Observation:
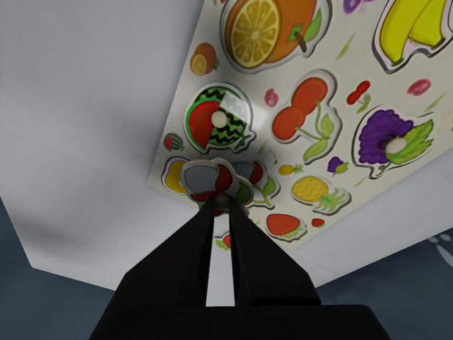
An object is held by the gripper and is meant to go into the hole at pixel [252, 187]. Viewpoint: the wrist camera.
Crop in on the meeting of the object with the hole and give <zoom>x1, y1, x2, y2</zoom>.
<zoom>70, 50, 280, 260</zoom>
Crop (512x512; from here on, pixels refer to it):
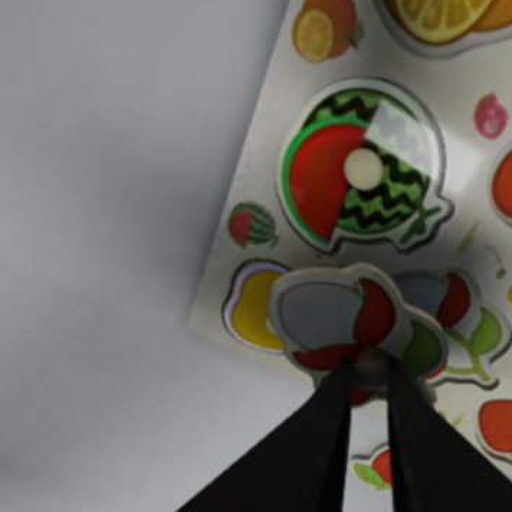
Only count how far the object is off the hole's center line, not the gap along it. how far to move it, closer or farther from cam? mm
farther, 18.7 mm
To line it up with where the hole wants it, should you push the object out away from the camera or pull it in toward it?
Push out
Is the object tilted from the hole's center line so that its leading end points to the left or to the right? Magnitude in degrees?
4° left
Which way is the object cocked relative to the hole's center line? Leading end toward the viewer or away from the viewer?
Toward
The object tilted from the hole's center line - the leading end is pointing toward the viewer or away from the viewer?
Toward
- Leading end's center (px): [366, 344]
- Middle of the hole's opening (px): [445, 336]
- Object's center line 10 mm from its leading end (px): [365, 366]
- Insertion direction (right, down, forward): [0.07, -0.49, 0.87]
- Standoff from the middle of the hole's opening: 30.0 mm
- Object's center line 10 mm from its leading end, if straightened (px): [363, 363]
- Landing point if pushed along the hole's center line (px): [373, 301]
